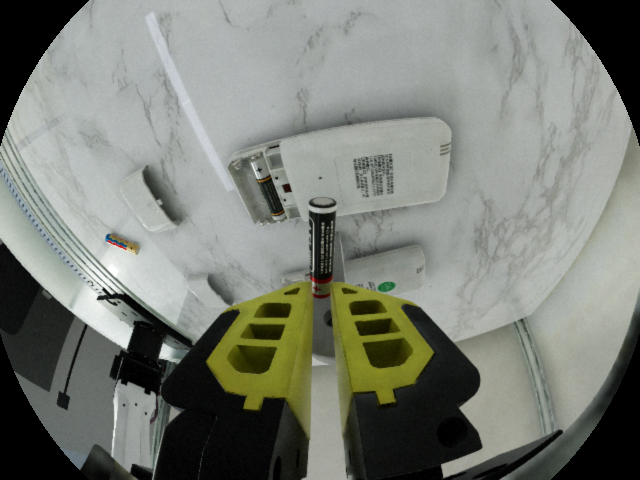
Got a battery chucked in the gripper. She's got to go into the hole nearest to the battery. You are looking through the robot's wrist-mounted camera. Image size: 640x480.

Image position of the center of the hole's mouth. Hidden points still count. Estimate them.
(333, 317)

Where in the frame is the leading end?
(320, 293)

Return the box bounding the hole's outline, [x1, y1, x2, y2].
[323, 309, 342, 326]

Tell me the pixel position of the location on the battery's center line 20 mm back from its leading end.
(321, 257)

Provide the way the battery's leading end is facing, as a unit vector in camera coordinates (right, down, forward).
[-0.01, 0.87, 0.50]

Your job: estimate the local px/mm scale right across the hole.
1.8

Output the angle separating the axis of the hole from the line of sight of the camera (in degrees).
27

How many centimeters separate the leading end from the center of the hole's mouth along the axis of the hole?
2.82 cm

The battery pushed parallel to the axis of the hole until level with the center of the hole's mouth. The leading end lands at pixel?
(331, 318)

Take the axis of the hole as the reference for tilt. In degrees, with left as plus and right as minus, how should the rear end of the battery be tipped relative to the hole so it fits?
+16°

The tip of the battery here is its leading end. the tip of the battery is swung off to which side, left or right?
left

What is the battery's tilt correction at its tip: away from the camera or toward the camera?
The tip needs 11° away from the camera.

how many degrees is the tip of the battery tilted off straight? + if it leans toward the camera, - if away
+11°
